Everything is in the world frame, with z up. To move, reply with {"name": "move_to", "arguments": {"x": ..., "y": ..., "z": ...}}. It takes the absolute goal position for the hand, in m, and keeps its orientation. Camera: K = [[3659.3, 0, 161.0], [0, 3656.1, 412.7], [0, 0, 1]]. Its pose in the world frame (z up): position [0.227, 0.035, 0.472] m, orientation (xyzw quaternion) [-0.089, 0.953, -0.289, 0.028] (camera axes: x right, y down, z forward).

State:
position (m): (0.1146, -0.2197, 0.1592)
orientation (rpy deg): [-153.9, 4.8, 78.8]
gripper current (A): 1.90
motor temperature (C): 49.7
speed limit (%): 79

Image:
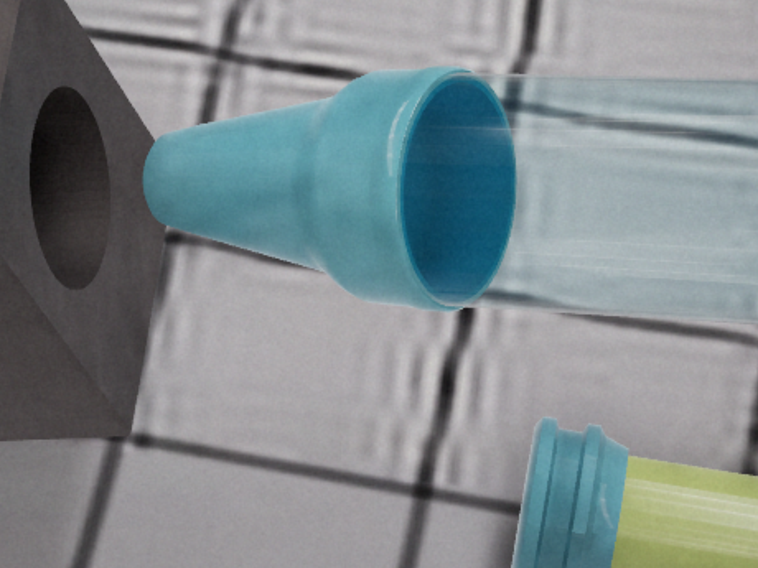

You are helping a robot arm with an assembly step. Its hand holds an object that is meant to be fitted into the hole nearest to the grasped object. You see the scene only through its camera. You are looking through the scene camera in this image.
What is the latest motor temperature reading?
49.7 C

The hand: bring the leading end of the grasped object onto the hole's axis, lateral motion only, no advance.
{"name": "move_to", "arguments": {"x": 0.1162, "y": -0.2150, "z": 0.1637}}

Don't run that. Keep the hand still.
{"name": "move_to", "arguments": {"x": 0.1146, "y": -0.2197, "z": 0.1592}}
